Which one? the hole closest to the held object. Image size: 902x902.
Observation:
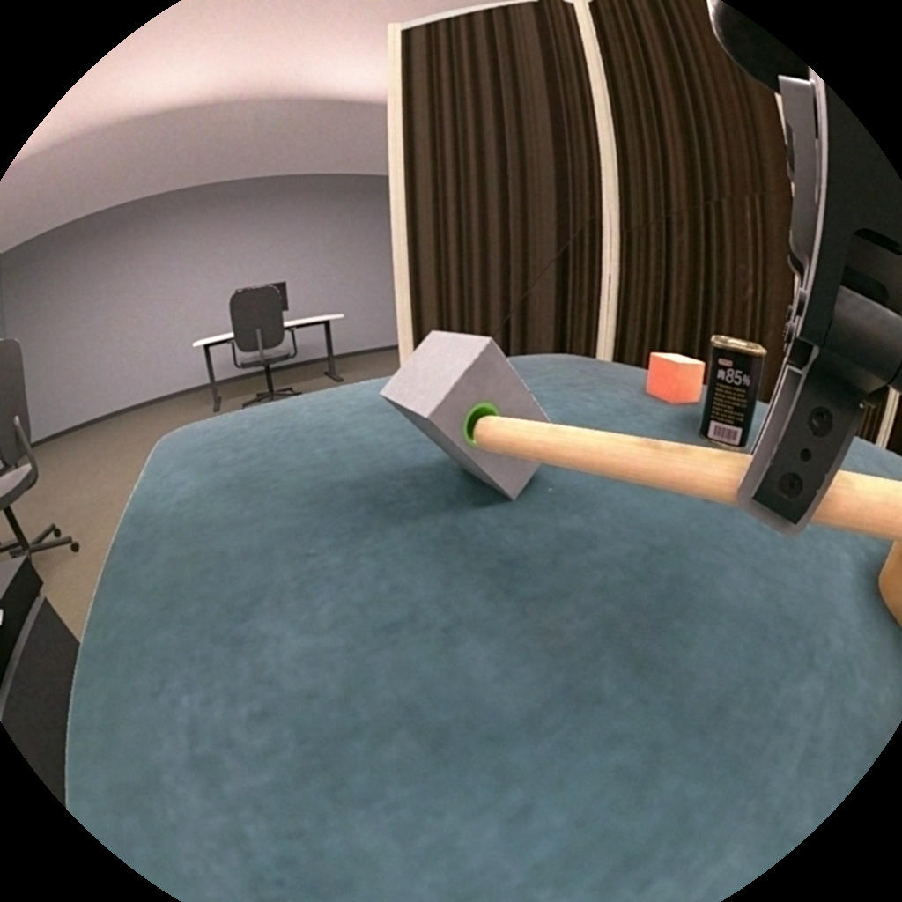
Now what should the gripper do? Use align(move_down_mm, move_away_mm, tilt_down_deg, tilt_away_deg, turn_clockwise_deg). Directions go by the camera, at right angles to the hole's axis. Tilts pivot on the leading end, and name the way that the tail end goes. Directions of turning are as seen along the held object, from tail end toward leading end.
align(-2.8, 4.3, 11, -1, 0)
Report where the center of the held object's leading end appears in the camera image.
(482, 432)
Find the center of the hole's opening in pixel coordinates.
(482, 425)
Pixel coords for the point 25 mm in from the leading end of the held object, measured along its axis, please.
(524, 438)
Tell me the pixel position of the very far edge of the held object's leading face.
(492, 436)
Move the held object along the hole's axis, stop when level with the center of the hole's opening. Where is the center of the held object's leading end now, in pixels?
(473, 427)
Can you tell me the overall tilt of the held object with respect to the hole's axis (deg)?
11
